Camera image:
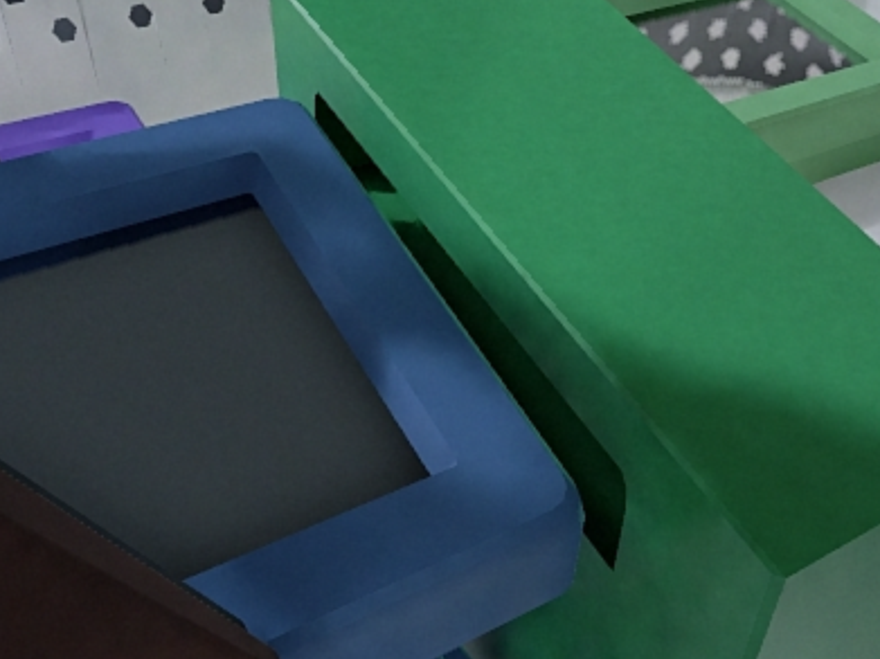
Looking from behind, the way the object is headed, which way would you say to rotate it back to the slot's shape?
Counterclockwise.
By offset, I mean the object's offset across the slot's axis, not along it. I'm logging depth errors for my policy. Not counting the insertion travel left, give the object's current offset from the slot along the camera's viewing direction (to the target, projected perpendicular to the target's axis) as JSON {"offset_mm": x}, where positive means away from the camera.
{"offset_mm": -3}
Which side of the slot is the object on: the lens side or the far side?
the lens side
